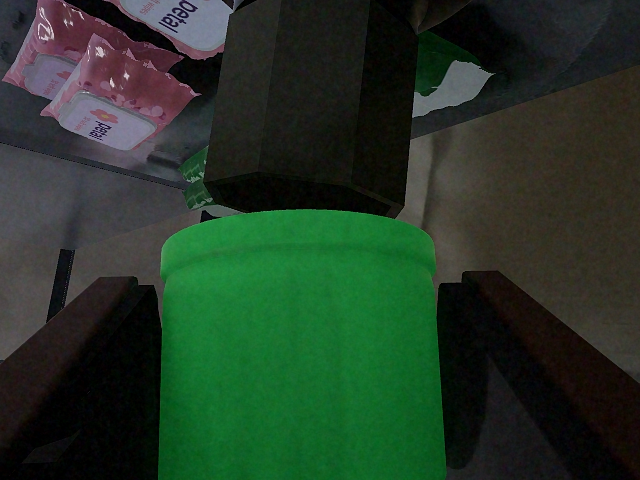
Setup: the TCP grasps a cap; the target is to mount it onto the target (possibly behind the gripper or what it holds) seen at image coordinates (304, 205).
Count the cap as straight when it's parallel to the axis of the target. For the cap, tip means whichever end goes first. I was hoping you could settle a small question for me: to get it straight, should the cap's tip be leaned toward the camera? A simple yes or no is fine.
Yes

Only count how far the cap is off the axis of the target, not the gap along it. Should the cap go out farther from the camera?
Yes

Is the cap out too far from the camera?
No

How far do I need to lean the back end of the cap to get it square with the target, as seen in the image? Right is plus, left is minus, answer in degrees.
-8°

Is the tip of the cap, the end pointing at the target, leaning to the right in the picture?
No

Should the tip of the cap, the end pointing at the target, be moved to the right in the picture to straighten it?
Yes
